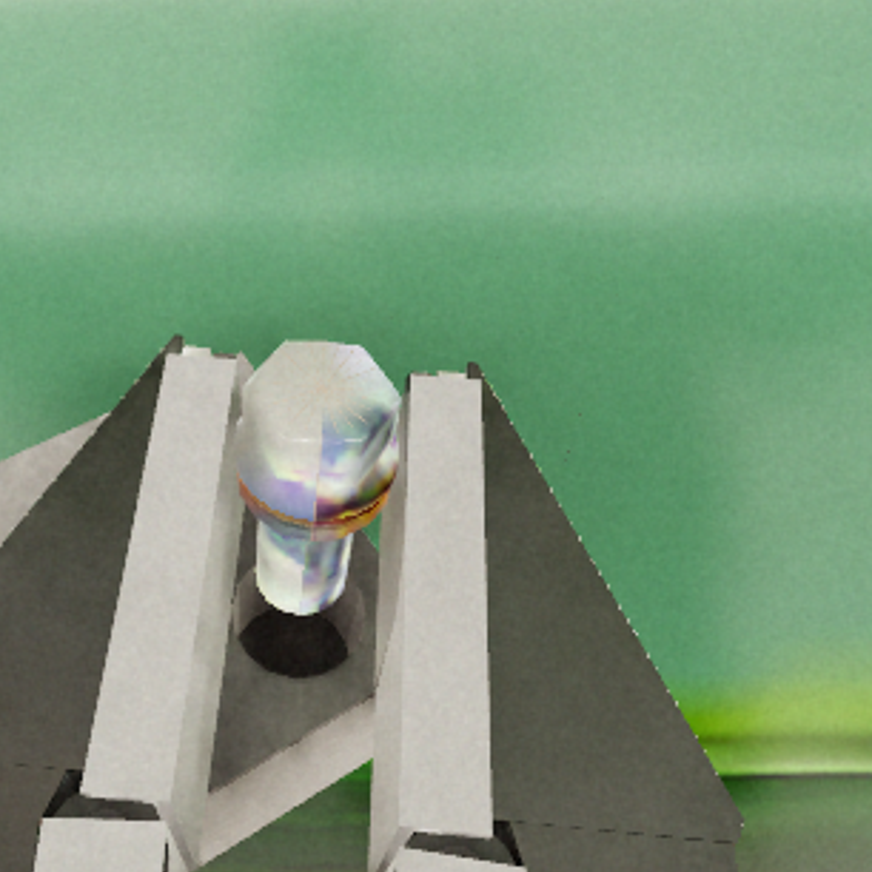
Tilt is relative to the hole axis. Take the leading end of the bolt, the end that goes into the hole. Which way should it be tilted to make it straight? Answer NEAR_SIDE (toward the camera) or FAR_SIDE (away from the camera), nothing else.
FAR_SIDE
